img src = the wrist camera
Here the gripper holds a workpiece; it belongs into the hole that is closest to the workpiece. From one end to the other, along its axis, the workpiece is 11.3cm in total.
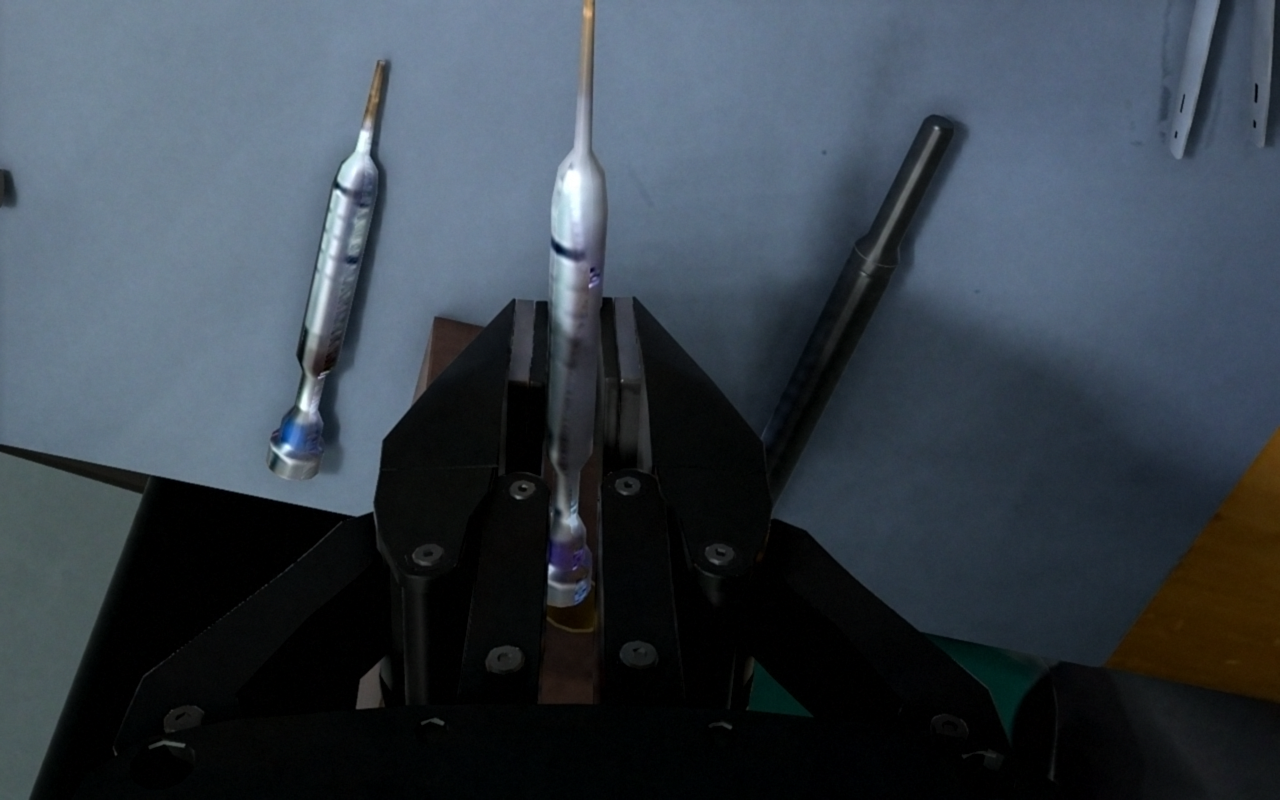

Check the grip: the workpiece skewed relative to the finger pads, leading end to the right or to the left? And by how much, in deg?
0 degrees

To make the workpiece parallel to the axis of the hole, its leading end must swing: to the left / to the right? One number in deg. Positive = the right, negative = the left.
-12

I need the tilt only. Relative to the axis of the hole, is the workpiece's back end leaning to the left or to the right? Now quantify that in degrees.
Left, 12 degrees

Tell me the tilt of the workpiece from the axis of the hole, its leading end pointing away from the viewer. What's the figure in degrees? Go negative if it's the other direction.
9

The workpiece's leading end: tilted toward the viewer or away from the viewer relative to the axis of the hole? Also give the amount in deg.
Away, 9 degrees
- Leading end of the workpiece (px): (561, 583)
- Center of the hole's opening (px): (572, 601)
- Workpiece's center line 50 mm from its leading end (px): (570, 374)
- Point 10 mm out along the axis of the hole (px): (587, 562)
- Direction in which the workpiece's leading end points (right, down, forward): [-0.07, 0.72, 0.69]
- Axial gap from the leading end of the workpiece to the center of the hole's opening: 4 mm
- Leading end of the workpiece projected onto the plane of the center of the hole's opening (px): (555, 597)
